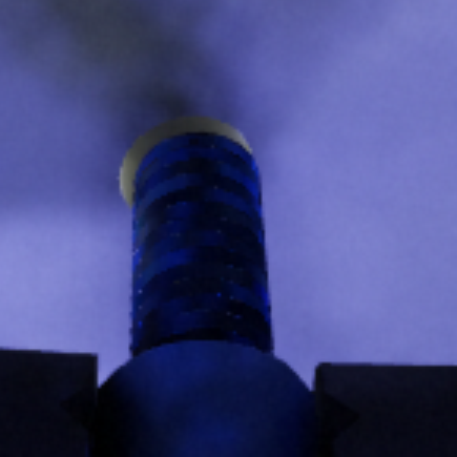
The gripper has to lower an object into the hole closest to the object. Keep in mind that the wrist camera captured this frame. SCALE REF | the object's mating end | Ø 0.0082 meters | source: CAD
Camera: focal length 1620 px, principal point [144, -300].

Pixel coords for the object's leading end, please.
[196, 176]

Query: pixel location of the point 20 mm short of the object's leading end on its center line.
[200, 424]

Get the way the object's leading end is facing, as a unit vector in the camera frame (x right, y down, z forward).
[0.02, -0.40, 0.91]

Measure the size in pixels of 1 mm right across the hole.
14.7

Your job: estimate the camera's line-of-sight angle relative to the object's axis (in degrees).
40°

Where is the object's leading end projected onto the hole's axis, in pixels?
[196, 208]

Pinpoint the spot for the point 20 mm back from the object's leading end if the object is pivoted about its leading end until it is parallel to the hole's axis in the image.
[268, 413]

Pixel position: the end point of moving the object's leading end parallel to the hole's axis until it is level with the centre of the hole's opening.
[186, 142]

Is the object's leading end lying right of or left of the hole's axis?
right

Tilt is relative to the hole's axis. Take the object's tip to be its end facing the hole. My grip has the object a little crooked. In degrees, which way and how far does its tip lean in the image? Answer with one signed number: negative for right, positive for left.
-11°

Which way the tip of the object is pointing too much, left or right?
It points too much to the right.

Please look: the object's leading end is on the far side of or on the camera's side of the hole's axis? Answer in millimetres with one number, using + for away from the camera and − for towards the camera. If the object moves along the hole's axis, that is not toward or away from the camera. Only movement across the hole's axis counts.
-3

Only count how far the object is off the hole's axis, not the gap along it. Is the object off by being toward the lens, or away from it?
Toward the lens, 3 mm.
